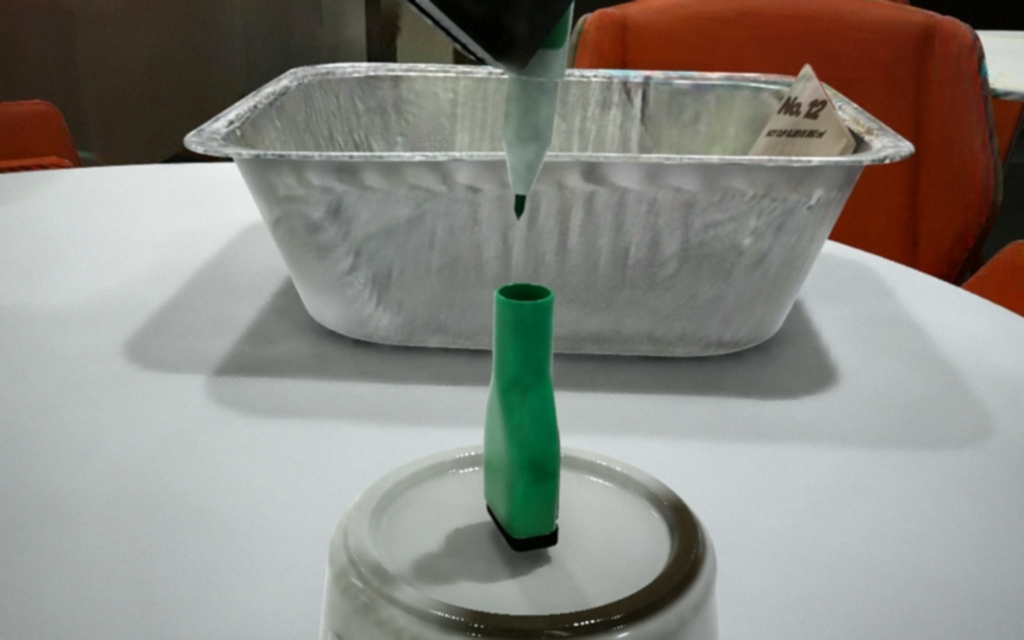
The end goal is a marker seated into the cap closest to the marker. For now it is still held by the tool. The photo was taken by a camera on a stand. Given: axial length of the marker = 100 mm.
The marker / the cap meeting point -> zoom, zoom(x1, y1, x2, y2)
zoom(330, 10, 700, 380)
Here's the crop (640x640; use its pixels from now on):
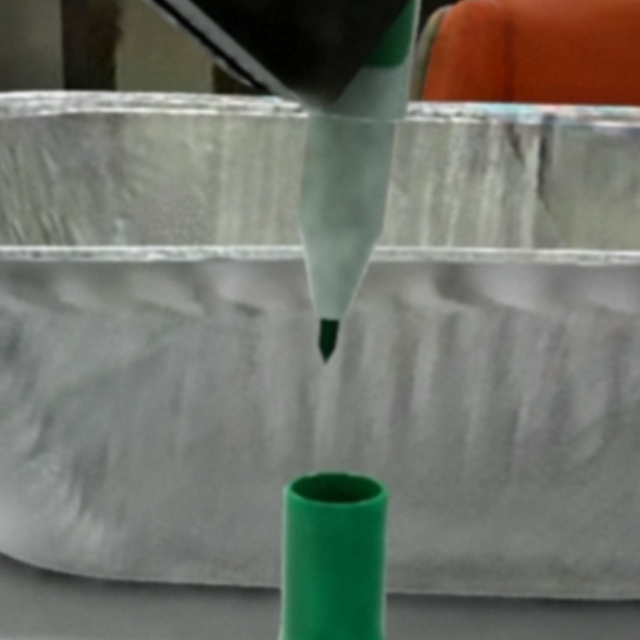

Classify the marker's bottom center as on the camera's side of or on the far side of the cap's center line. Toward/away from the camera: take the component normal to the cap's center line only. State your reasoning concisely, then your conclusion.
Bottom at (325, 366), cap at (336, 488)
Gap along the axis ≈ 13.3 mm
Pushed straight in, it lands at (322, 492)
Its miss has a component of 4.1 px towards the camera
Scale that way ≈ 3.26 px/mm
Offset = 4.1 / 3.26 = 1.3 mm
Final answer: Camera's side

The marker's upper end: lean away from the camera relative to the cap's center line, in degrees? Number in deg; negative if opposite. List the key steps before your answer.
Bottom at (325, 366)
20 mm back along its center line: (347, 163)
If it were straight, that would be at (329, 164)
The difference has a component of 1.7 px away from the camera
At about 1.82 px/mm, that's 1.7 / 1.82 = 0.9 mm
Its upper end leans asin(0.9 / 20) = 3° that way, so its bottom points towards the camera
Final answer: +3
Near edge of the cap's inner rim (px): (336, 504)
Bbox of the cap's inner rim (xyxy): [291, 473, 382, 504]
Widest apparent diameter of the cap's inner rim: 91 px
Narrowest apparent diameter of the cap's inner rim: 30 px
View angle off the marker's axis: 77°
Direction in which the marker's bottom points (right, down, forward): [-0.11, 0.94, 0.31]
